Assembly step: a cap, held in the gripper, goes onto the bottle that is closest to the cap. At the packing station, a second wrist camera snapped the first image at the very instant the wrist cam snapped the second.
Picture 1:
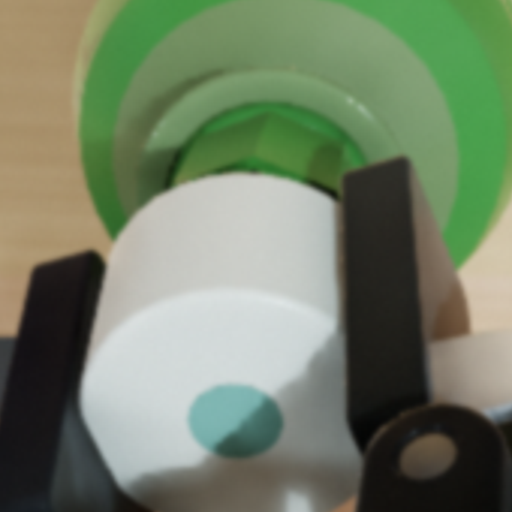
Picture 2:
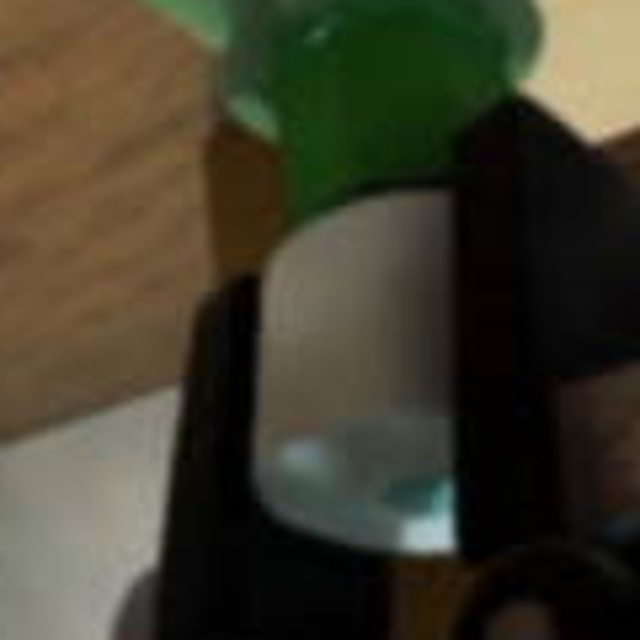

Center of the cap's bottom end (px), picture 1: [247, 289]
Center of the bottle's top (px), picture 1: [254, 264]
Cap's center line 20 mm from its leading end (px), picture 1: [235, 417]
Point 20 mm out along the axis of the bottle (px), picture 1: [231, 342]
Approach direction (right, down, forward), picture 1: [0.10, -0.26, 0.96]
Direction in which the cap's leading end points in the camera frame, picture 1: [0.05, -0.48, 0.87]
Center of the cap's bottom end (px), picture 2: [428, 288]
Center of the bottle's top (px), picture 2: [417, 230]
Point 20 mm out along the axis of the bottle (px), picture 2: [459, 431]
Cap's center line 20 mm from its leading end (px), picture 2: [436, 488]
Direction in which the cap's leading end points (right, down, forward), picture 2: [-0.04, -0.78, 0.62]
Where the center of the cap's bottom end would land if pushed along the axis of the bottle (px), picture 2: [416, 229]
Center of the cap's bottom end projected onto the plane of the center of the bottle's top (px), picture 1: [254, 267]
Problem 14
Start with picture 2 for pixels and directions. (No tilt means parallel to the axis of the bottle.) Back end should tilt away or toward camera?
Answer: away
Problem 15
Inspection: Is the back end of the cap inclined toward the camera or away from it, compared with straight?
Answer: The back end is inclined 12° toward the camera.
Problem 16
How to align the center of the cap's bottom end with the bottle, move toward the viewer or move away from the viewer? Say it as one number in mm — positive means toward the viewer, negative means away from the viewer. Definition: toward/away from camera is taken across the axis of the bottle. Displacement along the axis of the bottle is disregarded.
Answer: -0.3
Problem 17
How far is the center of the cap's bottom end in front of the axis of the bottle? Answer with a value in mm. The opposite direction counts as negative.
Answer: +0.3
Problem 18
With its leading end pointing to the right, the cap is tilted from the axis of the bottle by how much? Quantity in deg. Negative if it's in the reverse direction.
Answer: +7
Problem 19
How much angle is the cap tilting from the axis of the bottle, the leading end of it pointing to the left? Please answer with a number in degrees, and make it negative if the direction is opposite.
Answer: -7
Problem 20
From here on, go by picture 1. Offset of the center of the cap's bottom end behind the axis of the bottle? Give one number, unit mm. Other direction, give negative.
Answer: +0.3
